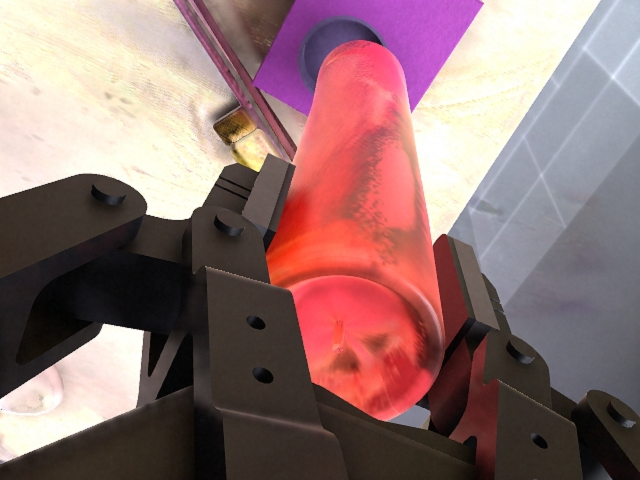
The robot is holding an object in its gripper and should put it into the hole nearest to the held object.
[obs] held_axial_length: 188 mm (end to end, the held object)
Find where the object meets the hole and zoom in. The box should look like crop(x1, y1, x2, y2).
crop(230, 0, 530, 300)
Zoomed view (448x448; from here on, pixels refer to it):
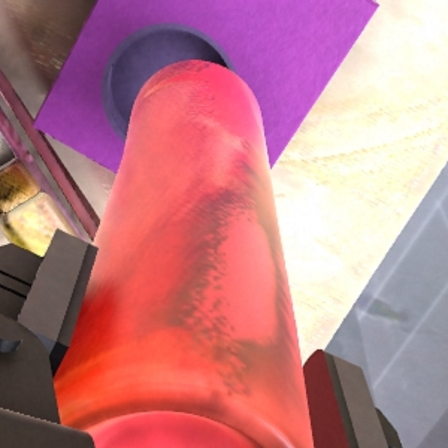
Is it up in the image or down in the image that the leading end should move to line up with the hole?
Up
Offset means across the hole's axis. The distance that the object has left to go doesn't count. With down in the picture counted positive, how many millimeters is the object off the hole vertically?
2.7 mm
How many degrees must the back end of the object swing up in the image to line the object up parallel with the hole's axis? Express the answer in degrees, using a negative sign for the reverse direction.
-1
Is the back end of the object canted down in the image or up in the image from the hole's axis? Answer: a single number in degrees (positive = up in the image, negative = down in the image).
1
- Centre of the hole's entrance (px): (170, 94)
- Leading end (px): (196, 125)
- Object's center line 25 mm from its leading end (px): (192, 149)
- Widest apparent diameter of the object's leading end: 132 px
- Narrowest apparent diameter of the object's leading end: 128 px
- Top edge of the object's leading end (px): (198, 57)
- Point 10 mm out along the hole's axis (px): (168, 102)
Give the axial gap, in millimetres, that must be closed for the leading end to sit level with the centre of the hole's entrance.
Unclear from nearly end-on: probably 5 to 37 mm. A look from the side would settle it.
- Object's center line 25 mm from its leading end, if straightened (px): (193, 151)
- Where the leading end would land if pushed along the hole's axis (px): (198, 103)
